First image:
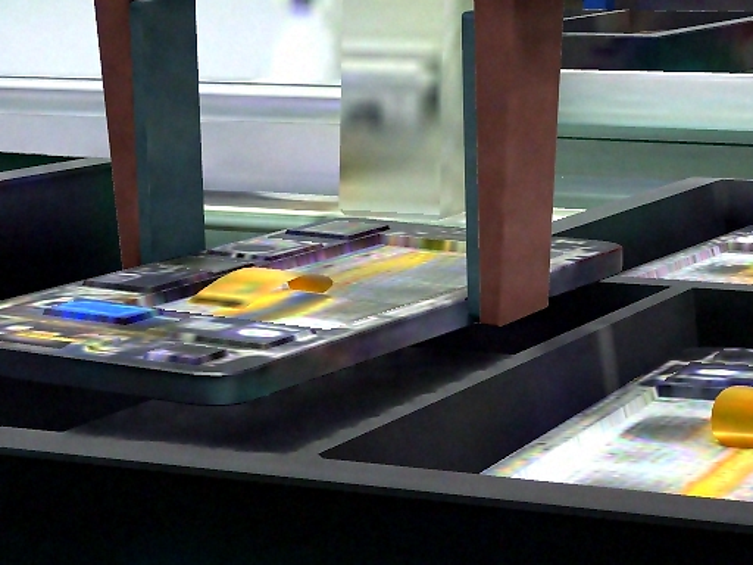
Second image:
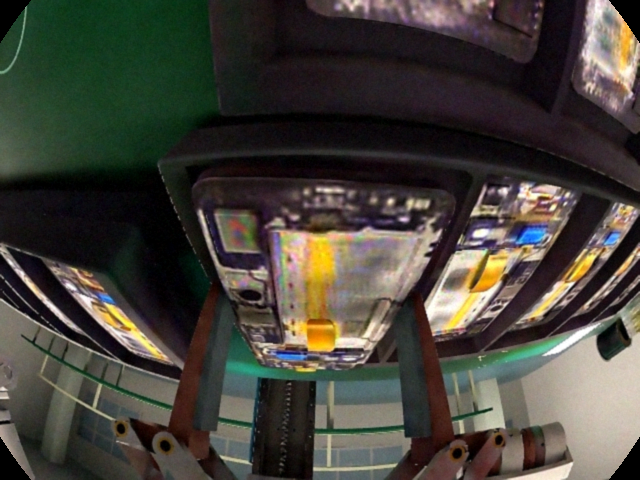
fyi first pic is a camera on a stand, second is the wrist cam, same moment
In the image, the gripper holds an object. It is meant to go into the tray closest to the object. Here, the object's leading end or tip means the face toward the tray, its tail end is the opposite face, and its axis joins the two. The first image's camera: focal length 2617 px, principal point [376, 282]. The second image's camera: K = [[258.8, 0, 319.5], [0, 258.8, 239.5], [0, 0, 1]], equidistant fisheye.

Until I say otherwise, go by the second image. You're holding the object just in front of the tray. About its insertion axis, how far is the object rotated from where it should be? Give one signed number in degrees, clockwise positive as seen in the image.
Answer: +3°
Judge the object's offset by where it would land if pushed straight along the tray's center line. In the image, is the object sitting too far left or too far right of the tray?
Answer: Left
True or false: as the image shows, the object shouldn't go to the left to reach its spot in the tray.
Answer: True
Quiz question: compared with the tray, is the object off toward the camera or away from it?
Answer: Toward it
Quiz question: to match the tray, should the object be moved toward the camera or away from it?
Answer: Away from it
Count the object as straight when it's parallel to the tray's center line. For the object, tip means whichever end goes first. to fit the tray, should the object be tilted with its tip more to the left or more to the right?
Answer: right
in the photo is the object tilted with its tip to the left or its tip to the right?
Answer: left
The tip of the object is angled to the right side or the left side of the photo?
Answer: It is angled to the left side.
